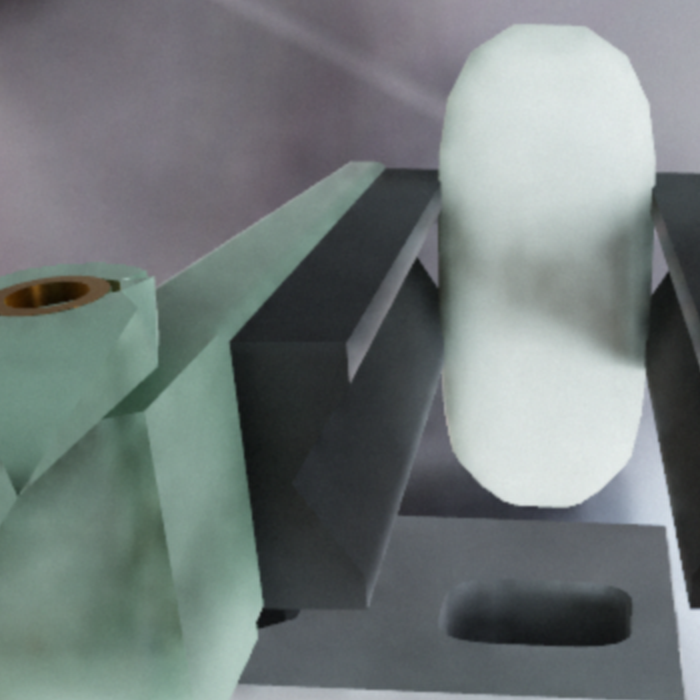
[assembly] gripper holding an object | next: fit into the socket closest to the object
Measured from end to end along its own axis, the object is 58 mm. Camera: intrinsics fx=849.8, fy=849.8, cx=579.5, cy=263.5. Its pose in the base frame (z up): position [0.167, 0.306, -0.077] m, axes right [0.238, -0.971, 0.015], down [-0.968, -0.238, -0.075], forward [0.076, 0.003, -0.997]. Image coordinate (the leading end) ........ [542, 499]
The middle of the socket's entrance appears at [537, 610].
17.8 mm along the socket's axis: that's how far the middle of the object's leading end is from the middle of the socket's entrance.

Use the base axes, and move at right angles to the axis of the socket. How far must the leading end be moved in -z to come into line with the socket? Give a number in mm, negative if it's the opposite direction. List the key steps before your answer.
Move right ≈ -0.5 mm, along [0.23, -0.97, -0.03]
Move away from the camera ≈ 1.8 mm, along [0.32, 0.11, -0.94]
z: -0.5 × -0.03 + 1.8 × -0.94 = -1.7 mm
So: 1.7
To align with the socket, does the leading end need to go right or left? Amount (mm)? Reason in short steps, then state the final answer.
Leading end at [542, 499], socket at [537, 610]
Gap along the axis ≈ 17.8 mm
Pushed straight in, it lands at [541, 619]
Its miss has a component of 3.9 px right
Scale that way ≈ 7.5 px/mm
Offset = 3.9 / 7.5 = 0.5 mm
So: 0.5 mm left
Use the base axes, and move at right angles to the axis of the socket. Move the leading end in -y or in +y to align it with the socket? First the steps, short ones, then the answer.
Move right ≈ -0.5 mm, along [0.23, -0.97, -0.03]
Move away from the camera ≈ 1.8 mm, along [0.32, 0.11, -0.94]
y: -0.5 × -0.97 + 1.8 × 0.11 = 0.7 mm
So: +y
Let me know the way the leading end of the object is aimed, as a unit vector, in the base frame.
[-0.93, -0.21, -0.31]
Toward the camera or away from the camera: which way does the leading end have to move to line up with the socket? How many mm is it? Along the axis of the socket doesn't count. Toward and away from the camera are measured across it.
1.8 mm away
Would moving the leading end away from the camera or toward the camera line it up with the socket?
away
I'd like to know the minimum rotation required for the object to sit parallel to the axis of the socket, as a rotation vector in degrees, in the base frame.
[0, -2, 0]
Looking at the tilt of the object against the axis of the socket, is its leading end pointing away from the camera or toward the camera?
toward
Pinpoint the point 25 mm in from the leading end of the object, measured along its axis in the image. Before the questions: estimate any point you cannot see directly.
[545, 311]
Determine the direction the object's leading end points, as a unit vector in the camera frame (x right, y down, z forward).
[-0.03, 0.97, 0.23]
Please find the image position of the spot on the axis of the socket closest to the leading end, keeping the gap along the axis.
[538, 492]
